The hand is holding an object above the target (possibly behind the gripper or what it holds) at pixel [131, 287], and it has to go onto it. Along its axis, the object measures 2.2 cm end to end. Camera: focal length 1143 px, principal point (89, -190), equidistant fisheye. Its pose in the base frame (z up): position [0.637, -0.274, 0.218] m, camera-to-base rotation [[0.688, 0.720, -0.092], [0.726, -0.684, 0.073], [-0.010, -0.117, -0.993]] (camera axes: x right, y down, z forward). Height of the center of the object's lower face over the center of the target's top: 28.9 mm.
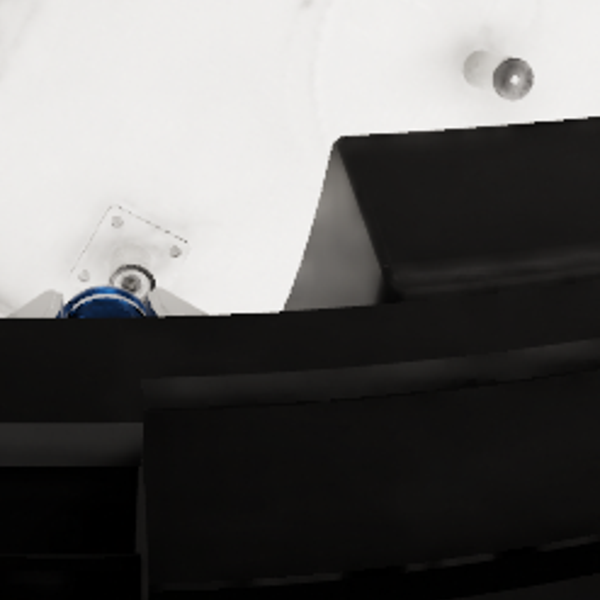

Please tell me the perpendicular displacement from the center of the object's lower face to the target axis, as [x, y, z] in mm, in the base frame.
[4.7, 2.1, 0.0]
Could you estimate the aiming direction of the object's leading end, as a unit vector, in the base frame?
[0.15, -0.15, -0.98]
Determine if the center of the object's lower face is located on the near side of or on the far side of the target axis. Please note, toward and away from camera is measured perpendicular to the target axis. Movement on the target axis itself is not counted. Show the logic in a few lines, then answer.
Leading end at (105, 331), target at (131, 287)
Gap along the axis ≈ 28.9 mm
Pushed straight on, it lands at (104, 277)
Its miss has a component of 12.0 px to the near side
Scale that way ≈ 5.36 px/mm
Offset = 12.0 / 5.36 = 2.2 mm
Final answer: Near side
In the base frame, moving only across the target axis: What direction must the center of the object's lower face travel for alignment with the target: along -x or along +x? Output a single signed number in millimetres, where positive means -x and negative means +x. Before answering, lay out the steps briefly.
Move right ≈ 4.6 mm, along [0.65, 0.76, 0.00]
Move to the far side ≈ 2.2 mm, along [0.76, -0.65, 0.00]
x: 4.6 × 0.65 + 2.2 × 0.76 = 4.7 mm
Final answer: -4.7
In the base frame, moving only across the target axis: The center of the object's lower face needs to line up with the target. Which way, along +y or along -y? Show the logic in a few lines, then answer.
Move right ≈ 4.6 mm, along [0.65, 0.76, 0.00]
Move to the far side ≈ 2.2 mm, along [0.76, -0.65, 0.00]
y: 4.6 × 0.76 + 2.2 × -0.65 = 2.1 mm
Final answer: +y
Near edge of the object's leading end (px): (102, 284)
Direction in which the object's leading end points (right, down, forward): [0.00, 0.33, 0.95]
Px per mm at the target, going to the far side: 5.3
